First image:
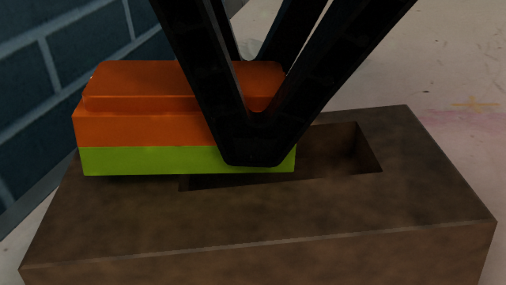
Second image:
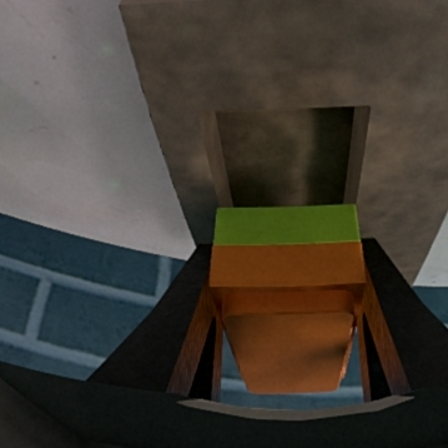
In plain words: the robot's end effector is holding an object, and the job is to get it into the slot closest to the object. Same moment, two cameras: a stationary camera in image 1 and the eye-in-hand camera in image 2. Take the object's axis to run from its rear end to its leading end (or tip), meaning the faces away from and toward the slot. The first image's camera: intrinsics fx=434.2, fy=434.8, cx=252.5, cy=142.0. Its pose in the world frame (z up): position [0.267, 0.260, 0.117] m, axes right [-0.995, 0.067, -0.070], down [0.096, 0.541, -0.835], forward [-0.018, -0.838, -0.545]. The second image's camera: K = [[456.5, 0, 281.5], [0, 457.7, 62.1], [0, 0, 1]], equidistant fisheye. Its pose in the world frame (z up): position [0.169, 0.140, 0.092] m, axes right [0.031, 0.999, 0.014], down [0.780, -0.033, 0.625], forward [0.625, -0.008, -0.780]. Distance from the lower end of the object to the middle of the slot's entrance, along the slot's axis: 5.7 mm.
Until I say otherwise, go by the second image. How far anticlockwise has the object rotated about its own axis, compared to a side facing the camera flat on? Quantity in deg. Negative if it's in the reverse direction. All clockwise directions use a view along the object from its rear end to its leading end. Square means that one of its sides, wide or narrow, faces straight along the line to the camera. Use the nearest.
+1

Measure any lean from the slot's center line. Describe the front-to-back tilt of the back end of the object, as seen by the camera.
Leaning toward the camera

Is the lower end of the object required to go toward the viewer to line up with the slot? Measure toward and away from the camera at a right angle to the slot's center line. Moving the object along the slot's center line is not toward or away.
Yes

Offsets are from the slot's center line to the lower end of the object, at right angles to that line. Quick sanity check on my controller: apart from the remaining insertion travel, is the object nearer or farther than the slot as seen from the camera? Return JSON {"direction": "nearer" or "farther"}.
{"direction": "farther"}
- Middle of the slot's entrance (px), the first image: (275, 153)
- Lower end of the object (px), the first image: (193, 146)
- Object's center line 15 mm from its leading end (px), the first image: (190, 105)
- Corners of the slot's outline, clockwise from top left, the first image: (184, 137), (356, 121), (383, 171), (177, 192)
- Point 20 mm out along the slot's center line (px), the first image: (272, 100)
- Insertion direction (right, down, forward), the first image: [0.07, 0.84, 0.55]
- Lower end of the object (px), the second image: (289, 278)
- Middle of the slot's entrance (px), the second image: (287, 207)
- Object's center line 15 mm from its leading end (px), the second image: (290, 327)
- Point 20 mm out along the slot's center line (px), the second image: (290, 287)
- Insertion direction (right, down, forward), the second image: [-0.01, -0.63, 0.78]
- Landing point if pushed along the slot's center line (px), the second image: (289, 259)
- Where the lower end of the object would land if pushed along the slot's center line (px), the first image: (195, 160)

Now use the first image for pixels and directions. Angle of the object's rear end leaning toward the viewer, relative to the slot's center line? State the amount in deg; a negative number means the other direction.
0

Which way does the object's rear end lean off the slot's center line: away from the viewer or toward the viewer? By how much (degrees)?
0°
